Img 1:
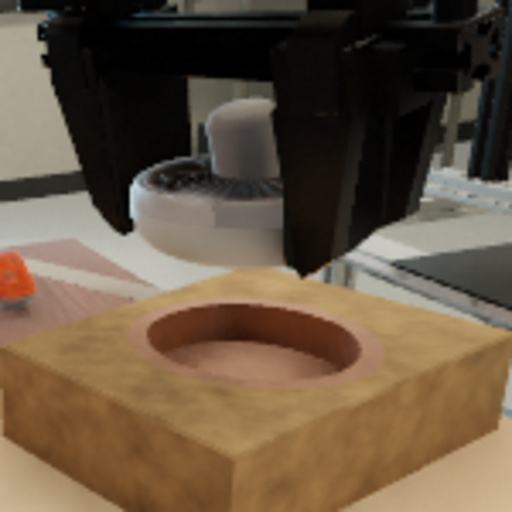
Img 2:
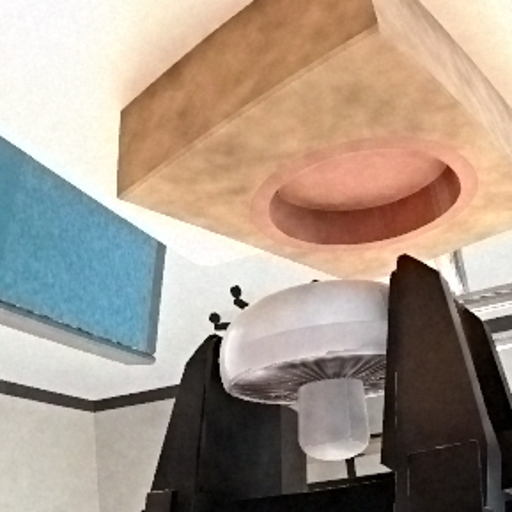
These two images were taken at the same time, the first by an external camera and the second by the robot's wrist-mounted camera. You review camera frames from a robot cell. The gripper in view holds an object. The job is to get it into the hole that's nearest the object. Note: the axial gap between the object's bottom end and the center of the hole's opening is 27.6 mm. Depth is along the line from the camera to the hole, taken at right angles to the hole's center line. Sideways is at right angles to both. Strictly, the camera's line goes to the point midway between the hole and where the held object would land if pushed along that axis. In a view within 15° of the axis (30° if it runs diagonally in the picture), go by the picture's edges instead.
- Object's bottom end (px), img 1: (241, 248)
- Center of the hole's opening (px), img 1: (249, 338)
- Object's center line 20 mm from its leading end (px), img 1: (246, 160)
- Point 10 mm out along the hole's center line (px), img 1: (253, 300)
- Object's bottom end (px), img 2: (325, 305)
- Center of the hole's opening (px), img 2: (366, 203)
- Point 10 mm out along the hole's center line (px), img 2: (372, 239)
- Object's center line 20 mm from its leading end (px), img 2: (336, 396)
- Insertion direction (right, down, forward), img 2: [-0.12, -0.94, 0.31]
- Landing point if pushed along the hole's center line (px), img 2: (311, 195)
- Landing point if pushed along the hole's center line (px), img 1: (232, 361)
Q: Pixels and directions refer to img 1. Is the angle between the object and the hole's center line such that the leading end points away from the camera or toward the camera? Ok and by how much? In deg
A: 1 degree away
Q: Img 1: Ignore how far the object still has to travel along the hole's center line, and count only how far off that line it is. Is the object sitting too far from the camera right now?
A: No
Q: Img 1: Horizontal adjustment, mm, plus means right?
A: 3.4 mm
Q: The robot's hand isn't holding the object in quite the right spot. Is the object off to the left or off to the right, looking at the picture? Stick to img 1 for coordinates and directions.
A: It's off to the left.
